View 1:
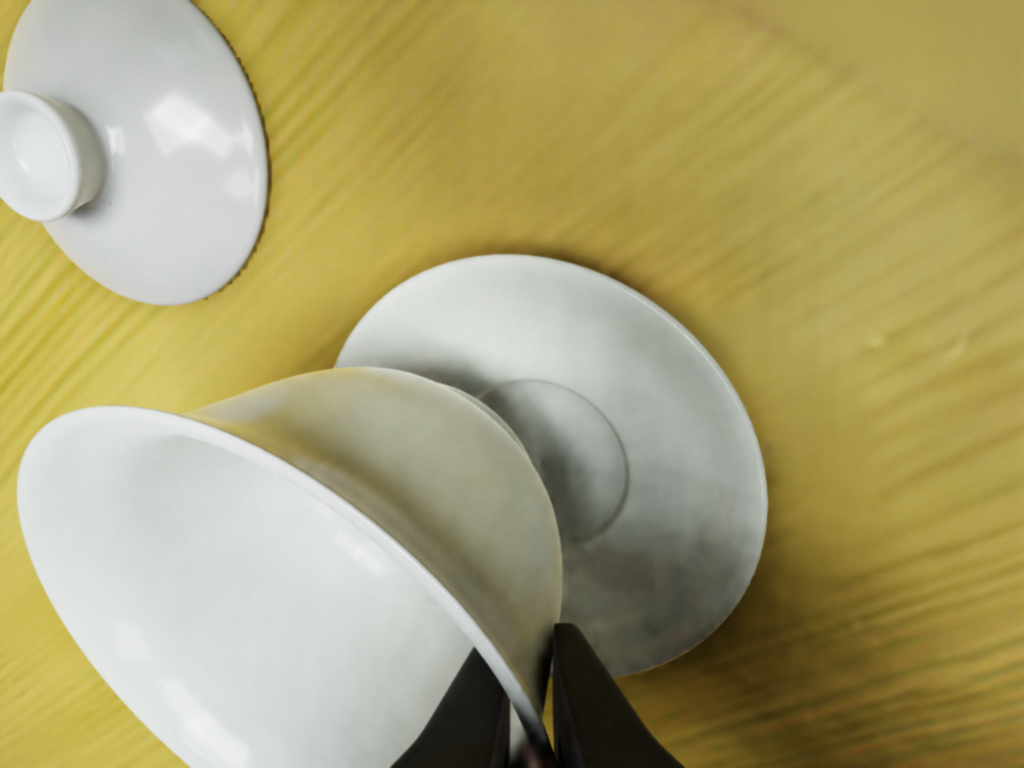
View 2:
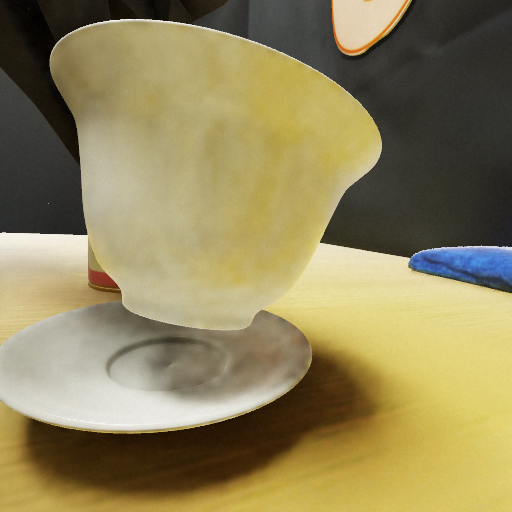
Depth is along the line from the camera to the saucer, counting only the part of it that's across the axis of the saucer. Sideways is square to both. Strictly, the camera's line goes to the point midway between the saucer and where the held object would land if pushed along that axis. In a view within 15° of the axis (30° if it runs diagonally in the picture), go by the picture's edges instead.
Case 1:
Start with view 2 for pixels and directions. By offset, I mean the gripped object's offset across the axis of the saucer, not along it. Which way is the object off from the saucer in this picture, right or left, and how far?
Right, 4.9 mm
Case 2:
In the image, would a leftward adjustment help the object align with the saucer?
Yes
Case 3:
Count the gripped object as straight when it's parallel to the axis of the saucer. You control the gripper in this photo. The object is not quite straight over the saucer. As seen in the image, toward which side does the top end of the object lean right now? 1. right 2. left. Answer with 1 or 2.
1
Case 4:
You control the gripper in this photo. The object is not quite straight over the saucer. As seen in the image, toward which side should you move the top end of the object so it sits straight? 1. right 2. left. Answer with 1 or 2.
2
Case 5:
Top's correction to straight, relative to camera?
7° toward the camera.
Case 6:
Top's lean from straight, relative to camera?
7° away from the camera.
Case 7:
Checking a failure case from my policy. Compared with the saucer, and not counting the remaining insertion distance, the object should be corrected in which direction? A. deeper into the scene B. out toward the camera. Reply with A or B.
A
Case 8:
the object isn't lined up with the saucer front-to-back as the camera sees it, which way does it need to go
back, away from the camera
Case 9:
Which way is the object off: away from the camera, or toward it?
toward
